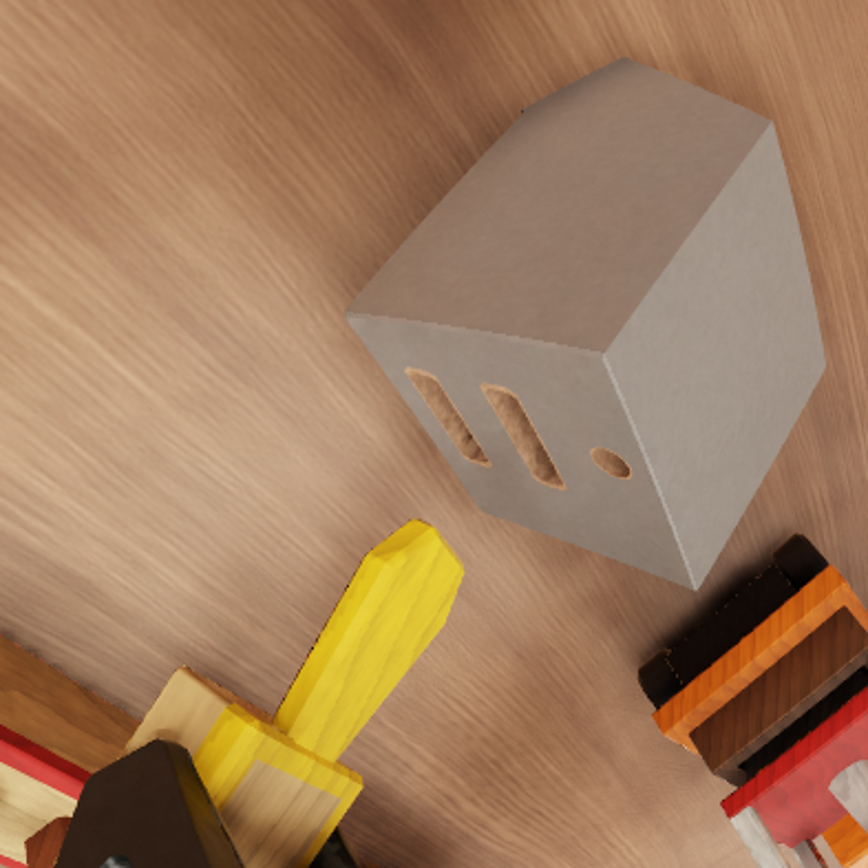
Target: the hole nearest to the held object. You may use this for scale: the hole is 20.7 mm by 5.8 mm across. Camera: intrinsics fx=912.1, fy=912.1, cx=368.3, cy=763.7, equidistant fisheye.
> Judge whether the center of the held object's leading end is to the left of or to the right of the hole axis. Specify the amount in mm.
Left, 1.3 mm

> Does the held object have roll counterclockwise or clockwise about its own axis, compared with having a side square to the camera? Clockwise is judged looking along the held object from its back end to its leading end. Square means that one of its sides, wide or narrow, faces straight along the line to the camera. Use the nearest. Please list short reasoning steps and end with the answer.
Across its leading end, its midline runs from [426, 534] to [455, 549]
Square to the camera, that would run from [425, 531] to [456, 552]
So it's rolled about 32° counterclockwise
=> Counterclockwise

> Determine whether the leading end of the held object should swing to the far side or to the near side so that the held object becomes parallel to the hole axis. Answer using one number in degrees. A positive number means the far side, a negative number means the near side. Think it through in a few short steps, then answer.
If it were straight, the held object would be seen about 73° from end-on
It's seen about 78° from end-on
Its back end leans 78 - 73 = 5° to the far side, so its leading end points to the near side
=> +5

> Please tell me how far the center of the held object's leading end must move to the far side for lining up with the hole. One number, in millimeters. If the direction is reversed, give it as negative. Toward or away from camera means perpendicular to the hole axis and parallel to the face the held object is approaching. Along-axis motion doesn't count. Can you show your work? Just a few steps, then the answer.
Leading end at [441, 541], hole at [525, 439]
Gap along the axis ≈ 21.2 mm
Pushed straight in, it lands at [524, 425]
Its miss has a component of 10.7 px to the near side
Scale that way ≈ 2.98 px/mm
Offset = 10.7 / 2.98 = 3.6 mm
=> +3.6

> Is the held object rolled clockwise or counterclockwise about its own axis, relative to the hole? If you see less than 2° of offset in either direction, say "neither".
Clockwise

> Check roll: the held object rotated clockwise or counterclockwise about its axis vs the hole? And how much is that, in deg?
Clockwise, 9°

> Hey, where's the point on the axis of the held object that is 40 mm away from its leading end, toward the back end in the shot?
[270, 791]

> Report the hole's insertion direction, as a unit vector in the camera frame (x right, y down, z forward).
[0.57, -0.82, 0.05]
